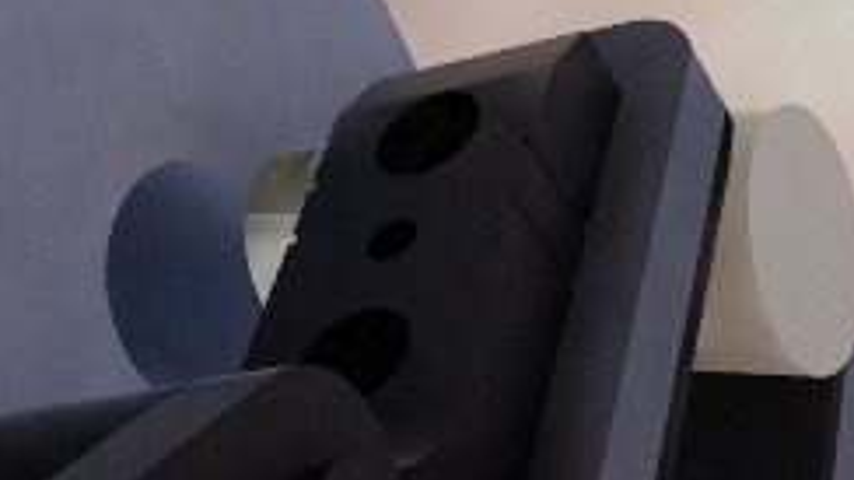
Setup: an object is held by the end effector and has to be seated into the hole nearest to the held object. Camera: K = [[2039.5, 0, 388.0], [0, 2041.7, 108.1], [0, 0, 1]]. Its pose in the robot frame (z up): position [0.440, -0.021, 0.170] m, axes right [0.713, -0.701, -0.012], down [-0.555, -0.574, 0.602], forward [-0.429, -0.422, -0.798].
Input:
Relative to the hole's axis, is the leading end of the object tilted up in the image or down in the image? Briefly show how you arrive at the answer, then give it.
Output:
Leading end at (309,250)
30 mm back along its center line: (678,245)
If it were straight, that would be at (644,272)
The difference has a component of 31.1 px up in the image
At about 16.05 px/mm, that's 31.1 / 16.05 = 1.9 mm
Its back end leans asin(1.9 / 30) = 4° that way, so its leading end points down in the image
Final answer: down
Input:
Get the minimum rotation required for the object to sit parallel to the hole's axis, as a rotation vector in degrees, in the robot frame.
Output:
[-4, -7, 3]
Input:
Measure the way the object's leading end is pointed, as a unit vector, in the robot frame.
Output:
[-0.86, 0.28, -0.43]
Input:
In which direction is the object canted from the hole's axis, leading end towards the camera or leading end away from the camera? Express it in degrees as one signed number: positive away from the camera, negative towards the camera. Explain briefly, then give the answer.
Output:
If it were straight, the object would be seen about 44° from end-on
It's seen about 51° from end-on
Its back end leans 51 - 44 = 7° away from the camera, so its leading end points towards the camera
Final answer: -7
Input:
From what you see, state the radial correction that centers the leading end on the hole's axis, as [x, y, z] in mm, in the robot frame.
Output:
[-1.9, -1.6, 2.2]
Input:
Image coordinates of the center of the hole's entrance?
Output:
(205,286)
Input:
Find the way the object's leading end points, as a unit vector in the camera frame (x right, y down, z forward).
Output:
[-0.80, 0.05, 0.60]
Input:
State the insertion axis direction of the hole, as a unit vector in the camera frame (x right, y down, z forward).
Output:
[-0.72, 0.00, 0.70]
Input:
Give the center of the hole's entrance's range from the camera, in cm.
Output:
15.5 cm
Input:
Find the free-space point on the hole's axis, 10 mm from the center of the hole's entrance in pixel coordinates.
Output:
(295,295)
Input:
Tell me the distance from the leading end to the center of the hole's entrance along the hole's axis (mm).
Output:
11.0 mm
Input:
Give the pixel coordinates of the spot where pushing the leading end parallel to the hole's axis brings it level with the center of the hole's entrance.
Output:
(208,243)
